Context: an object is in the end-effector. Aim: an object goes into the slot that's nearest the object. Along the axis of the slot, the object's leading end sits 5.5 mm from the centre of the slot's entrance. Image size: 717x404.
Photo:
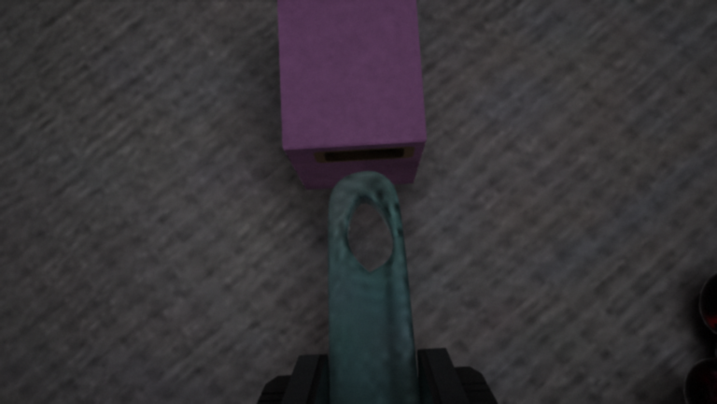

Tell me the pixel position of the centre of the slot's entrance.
[364, 154]
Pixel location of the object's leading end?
[363, 174]
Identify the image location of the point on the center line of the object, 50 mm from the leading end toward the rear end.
[374, 367]
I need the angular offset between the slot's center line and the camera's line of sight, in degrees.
76 degrees
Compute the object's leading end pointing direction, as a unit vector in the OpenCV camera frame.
[-0.05, -0.96, 0.26]
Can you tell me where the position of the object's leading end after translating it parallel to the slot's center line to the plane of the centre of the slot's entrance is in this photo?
[362, 155]
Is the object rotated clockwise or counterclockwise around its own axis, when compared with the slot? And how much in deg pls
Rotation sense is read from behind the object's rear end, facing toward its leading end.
0 degrees
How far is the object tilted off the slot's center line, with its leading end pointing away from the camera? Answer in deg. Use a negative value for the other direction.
+5
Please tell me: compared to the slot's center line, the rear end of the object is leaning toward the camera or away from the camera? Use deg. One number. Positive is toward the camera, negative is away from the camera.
+5
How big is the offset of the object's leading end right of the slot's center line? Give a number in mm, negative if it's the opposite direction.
-0.5
